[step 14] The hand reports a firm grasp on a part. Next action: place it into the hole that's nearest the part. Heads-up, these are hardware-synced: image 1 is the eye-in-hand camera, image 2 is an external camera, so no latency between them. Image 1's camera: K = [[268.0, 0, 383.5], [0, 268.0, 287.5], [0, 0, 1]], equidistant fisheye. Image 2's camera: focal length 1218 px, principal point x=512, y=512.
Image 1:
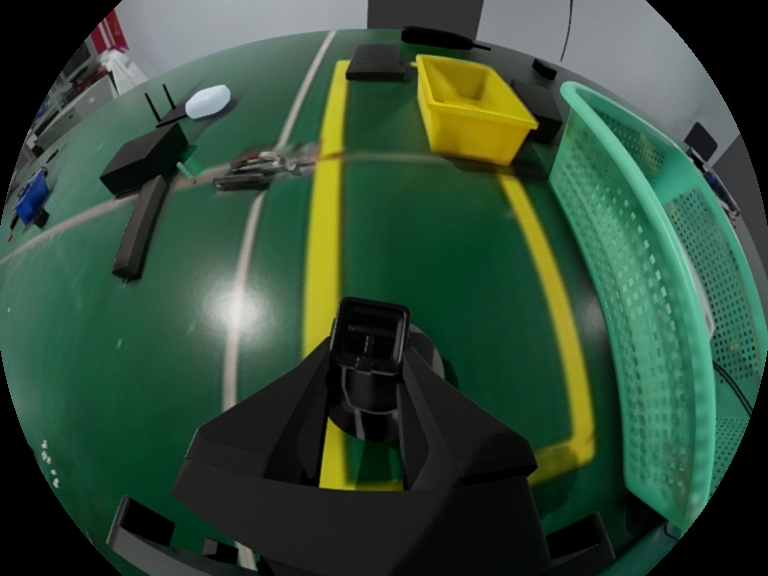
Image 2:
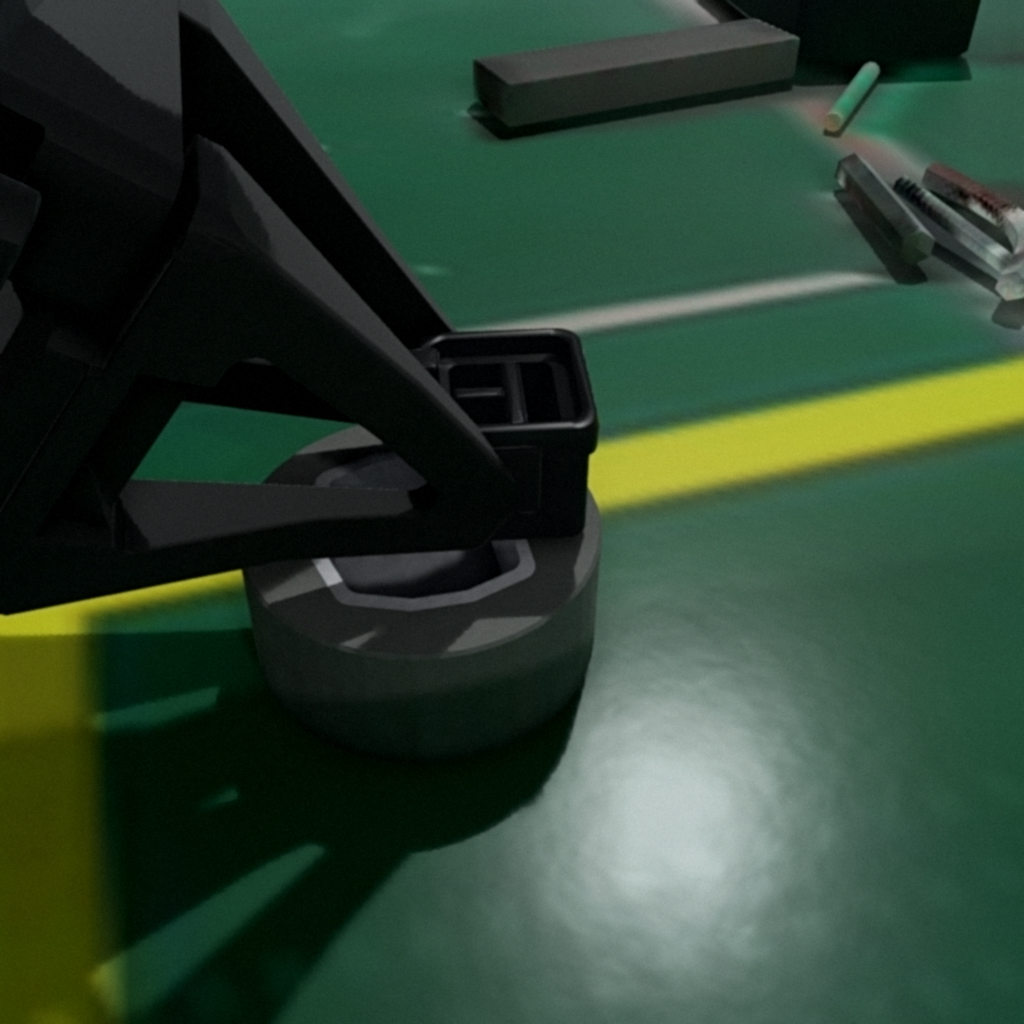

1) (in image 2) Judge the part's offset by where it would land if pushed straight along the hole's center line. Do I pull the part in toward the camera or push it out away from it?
Pull it in toward the camera, 7.4 mm.
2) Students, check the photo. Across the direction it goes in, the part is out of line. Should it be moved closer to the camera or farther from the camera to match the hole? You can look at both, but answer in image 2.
Closer
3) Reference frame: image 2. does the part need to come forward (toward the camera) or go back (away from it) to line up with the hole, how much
forward, 7.4 mm
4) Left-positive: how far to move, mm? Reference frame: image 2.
14.3 mm
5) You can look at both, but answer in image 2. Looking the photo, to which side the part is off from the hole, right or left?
Right
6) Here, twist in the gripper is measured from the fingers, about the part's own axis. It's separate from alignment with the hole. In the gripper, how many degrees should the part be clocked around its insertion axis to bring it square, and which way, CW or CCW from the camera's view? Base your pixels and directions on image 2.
7.6° CCW
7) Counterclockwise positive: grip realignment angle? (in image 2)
+7.6°
